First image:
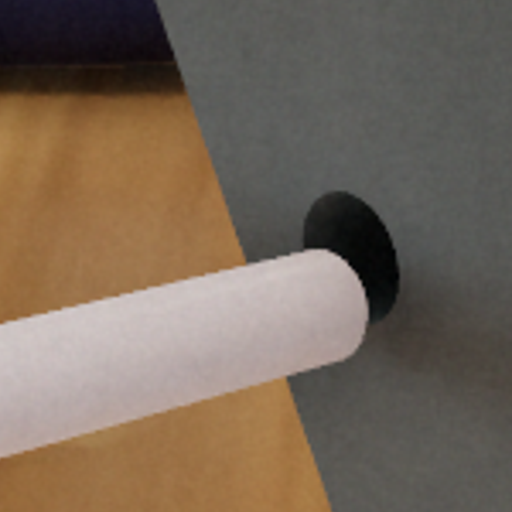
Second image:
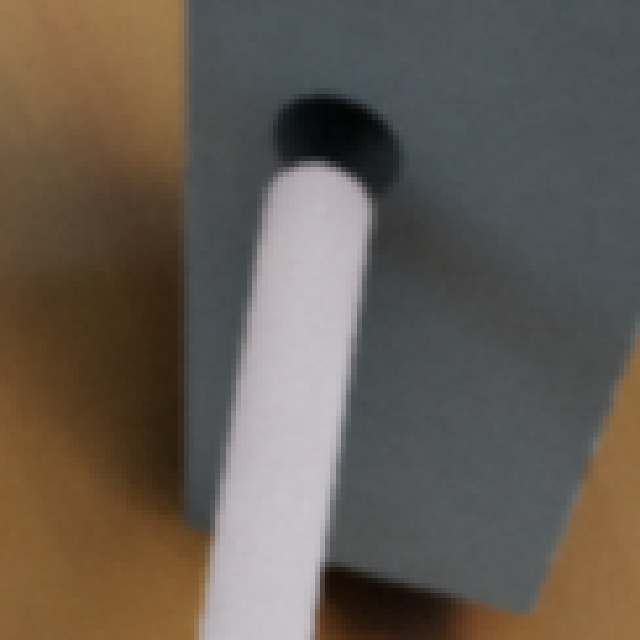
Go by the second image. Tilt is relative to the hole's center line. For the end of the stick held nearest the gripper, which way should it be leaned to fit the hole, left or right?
left

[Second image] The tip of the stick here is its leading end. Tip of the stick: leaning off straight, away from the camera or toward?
Away

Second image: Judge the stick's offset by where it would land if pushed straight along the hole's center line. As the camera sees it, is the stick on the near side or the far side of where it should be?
the far side

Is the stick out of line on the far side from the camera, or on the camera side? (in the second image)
On the far side from the camera, 2 mm.

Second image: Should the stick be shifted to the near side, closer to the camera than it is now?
Yes
